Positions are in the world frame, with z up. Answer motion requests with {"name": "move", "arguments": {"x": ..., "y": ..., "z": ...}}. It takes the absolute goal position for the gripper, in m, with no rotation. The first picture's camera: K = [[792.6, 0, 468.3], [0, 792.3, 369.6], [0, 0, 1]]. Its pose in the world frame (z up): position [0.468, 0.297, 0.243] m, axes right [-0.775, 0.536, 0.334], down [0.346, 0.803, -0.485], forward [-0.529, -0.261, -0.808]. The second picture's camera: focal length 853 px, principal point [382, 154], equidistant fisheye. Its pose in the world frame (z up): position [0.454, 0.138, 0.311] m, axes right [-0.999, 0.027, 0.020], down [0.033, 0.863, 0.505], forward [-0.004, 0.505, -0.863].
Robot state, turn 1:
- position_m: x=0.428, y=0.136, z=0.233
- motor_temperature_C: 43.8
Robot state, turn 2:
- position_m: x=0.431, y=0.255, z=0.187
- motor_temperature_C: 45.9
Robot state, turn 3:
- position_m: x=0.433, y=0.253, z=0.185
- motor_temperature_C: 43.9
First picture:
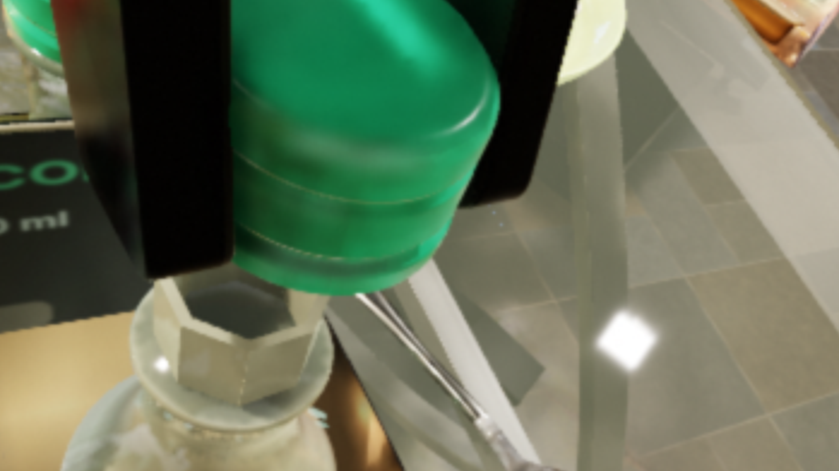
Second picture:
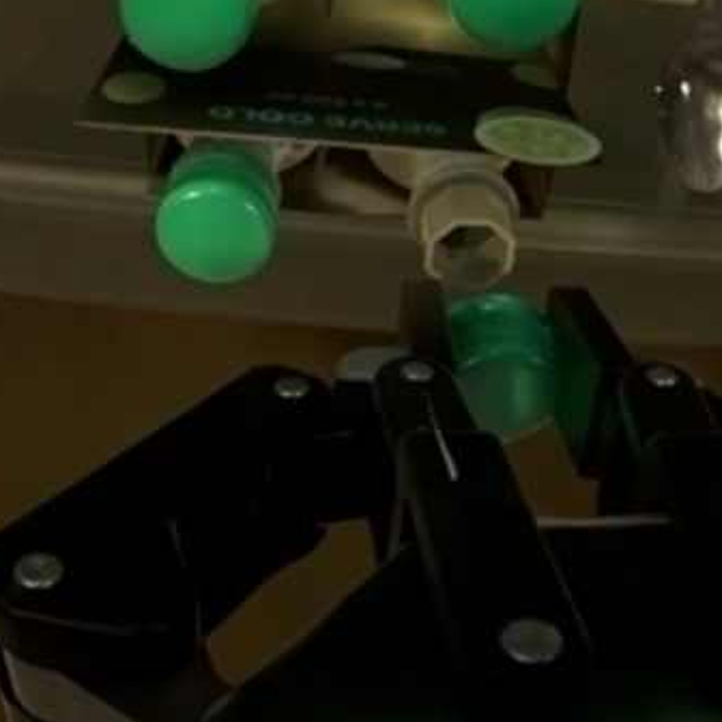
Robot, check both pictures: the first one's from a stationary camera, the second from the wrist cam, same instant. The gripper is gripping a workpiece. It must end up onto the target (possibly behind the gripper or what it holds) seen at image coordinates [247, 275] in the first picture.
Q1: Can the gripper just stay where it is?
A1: {"name": "move", "arguments": {"x": 0.433, "y": 0.253, "z": 0.185}}
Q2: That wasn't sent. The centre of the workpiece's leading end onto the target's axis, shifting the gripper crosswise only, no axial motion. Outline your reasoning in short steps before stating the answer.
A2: Now at x=0.433, y=0.253, z=0.185
Move by x=0.002, y=-0.006, z=0.000
x: 0.433 + 0.002 = 0.435
y: 0.253 - 0.006 = 0.247
z: 0.185 + 0.000 = 0.185
Final answer: {"name": "move", "arguments": {"x": 0.435, "y": 0.247, "z": 0.185}}
